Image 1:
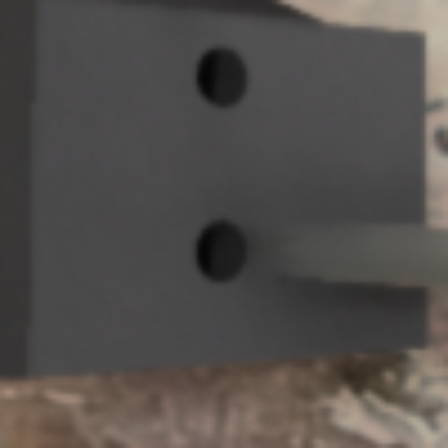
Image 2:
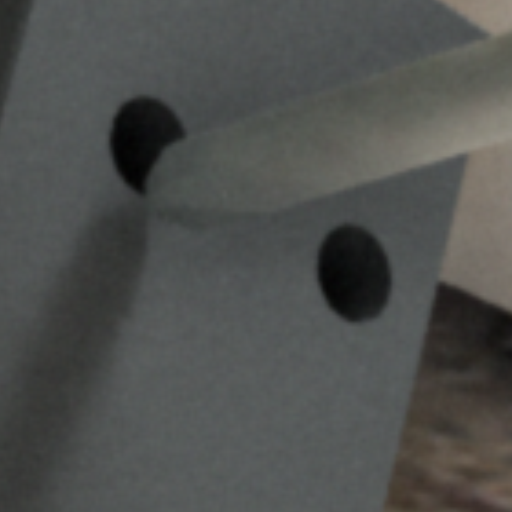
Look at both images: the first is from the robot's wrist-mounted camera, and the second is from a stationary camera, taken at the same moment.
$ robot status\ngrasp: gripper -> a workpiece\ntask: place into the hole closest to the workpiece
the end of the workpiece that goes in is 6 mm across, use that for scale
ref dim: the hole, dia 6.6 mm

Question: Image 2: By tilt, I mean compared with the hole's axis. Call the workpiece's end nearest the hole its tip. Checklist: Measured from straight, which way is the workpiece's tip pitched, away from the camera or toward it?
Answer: The tip is pitched 4° away from the camera.
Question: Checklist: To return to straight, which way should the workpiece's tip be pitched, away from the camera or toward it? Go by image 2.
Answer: The tip should be pitched 4° toward the camera.
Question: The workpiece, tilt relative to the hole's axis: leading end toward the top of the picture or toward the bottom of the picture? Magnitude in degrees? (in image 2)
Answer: 2° down
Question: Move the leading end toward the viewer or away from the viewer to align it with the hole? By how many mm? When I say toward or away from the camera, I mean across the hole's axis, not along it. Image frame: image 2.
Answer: 2 mm away
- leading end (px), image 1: (260, 248)
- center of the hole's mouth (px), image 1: (221, 251)
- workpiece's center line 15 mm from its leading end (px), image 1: (356, 252)
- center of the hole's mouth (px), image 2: (149, 146)
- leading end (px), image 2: (153, 198)
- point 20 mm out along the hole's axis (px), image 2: (366, 91)
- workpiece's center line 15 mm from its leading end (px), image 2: (301, 151)
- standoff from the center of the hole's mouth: 2 mm
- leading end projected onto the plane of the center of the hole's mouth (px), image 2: (137, 202)
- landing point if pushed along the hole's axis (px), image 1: (251, 248)
